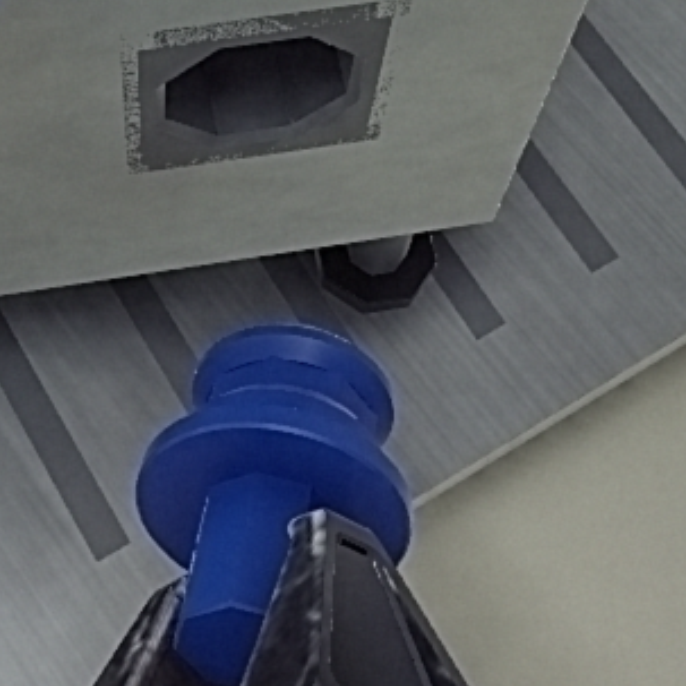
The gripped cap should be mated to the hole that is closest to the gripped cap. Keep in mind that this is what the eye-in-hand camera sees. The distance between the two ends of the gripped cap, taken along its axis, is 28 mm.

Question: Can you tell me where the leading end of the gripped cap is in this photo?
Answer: (296,380)
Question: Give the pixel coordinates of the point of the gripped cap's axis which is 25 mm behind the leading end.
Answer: (252,618)
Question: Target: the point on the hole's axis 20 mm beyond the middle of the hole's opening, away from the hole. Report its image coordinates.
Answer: (298,280)
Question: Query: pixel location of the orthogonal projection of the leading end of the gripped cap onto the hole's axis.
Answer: (318,378)
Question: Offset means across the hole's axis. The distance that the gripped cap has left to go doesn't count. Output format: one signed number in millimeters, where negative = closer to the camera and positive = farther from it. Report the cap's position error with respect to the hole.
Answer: -1
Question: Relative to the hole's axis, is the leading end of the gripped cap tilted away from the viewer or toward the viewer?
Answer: Away
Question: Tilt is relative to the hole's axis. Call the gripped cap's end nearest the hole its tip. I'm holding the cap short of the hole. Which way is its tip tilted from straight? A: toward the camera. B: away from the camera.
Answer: B
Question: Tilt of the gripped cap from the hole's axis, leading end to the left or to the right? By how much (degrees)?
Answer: Right, 16°
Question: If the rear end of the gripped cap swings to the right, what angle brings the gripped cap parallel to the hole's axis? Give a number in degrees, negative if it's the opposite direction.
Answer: +16
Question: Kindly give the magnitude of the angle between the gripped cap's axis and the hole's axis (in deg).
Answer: 31°
